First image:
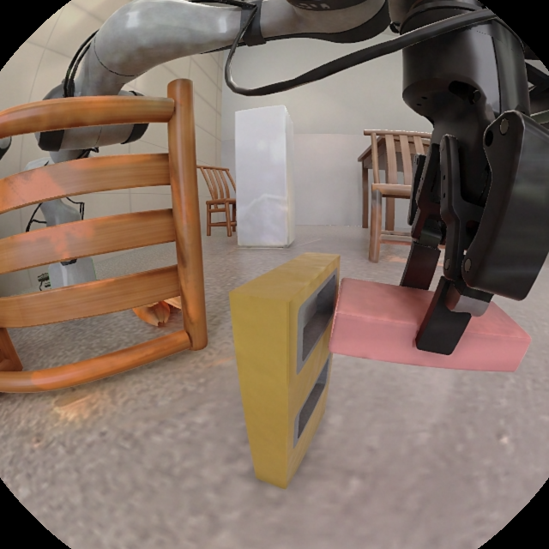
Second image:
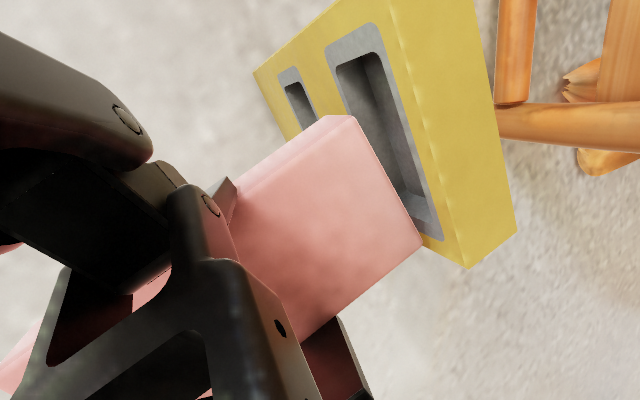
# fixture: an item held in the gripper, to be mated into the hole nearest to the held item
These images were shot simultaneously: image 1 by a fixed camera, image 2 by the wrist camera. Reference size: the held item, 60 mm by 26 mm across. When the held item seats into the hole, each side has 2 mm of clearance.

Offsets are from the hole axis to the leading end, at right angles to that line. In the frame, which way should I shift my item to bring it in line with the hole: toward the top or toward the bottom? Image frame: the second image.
top
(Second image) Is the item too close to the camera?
No.
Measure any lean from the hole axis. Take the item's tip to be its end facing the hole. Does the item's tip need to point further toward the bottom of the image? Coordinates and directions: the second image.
Yes
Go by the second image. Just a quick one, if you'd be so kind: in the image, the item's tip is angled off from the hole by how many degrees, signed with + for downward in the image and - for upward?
-5°
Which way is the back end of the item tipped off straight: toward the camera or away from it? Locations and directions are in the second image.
The back end is tipped away from the camera.
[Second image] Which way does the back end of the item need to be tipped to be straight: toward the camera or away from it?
The back end needs to be tipped toward the camera.
